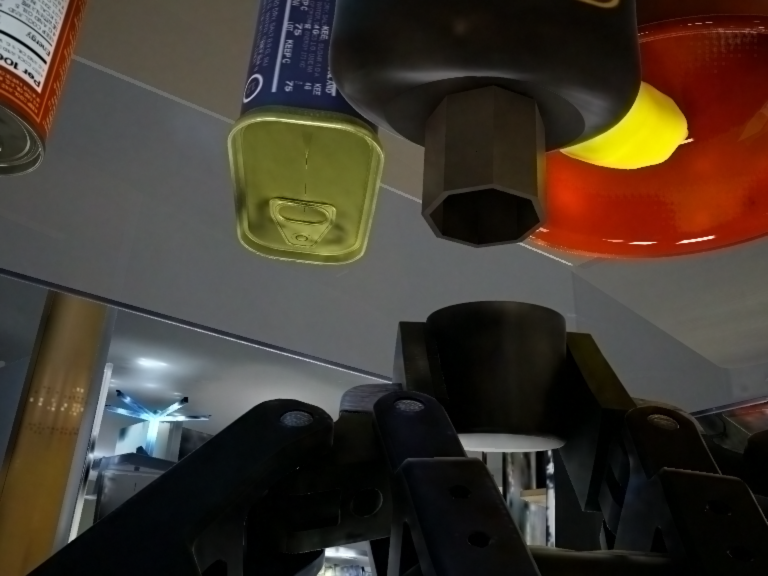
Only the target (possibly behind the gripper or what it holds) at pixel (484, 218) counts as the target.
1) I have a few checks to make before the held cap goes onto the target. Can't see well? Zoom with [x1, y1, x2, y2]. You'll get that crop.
[220, 126, 670, 576]
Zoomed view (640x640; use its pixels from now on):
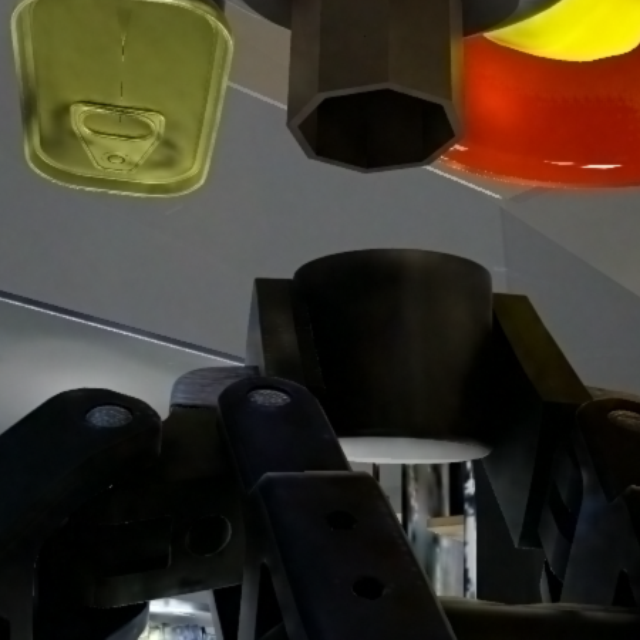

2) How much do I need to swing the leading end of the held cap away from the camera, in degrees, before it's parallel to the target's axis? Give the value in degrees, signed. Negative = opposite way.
+6

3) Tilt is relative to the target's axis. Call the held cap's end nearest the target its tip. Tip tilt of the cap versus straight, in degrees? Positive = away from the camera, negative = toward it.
-6°

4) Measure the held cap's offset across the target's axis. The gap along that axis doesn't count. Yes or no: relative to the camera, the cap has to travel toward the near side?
Yes

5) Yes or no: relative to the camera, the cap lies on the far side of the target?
Yes
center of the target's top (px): (376, 131)
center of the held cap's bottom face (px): (391, 277)
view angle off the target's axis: 60 degrees
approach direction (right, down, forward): [0.06, -0.91, 0.42]
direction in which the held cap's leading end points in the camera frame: [0.05, -0.95, 0.32]
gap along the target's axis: 13 mm
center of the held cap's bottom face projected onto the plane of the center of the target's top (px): (391, 199)
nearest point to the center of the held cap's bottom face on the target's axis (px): (375, 217)
